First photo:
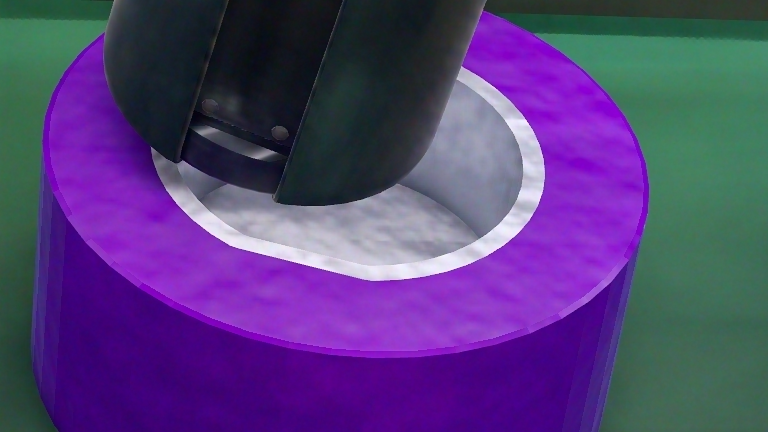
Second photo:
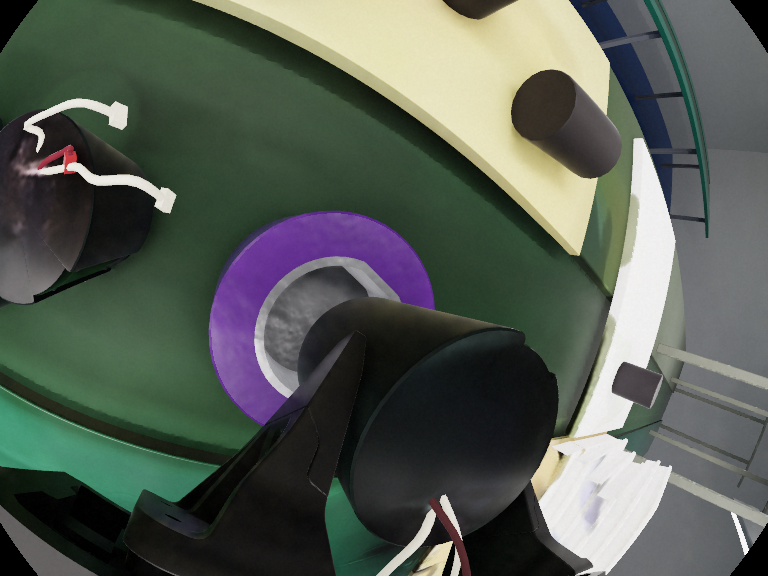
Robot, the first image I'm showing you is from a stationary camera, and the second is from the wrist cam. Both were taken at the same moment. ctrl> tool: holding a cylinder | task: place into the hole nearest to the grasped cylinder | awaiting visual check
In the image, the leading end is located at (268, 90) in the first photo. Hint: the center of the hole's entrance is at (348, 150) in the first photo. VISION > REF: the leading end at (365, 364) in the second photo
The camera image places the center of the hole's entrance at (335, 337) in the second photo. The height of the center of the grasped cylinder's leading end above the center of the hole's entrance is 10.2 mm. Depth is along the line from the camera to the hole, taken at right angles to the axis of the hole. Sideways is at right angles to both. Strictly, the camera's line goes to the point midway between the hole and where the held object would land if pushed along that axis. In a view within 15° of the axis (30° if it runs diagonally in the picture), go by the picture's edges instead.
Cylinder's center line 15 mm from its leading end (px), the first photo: (284, 40)
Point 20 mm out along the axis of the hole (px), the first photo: (358, 79)
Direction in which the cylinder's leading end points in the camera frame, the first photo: [-0.27, 0.70, 0.66]
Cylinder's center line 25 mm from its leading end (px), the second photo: (382, 379)
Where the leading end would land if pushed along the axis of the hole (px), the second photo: (358, 357)
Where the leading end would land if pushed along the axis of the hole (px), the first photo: (263, 126)

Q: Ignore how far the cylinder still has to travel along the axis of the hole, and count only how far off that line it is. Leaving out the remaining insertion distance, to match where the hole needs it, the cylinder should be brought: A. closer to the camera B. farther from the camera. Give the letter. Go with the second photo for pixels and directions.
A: A

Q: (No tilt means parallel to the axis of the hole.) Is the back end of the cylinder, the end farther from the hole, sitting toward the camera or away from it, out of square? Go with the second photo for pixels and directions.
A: Toward the camera

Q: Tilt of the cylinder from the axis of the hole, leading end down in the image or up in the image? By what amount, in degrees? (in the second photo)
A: 1° down
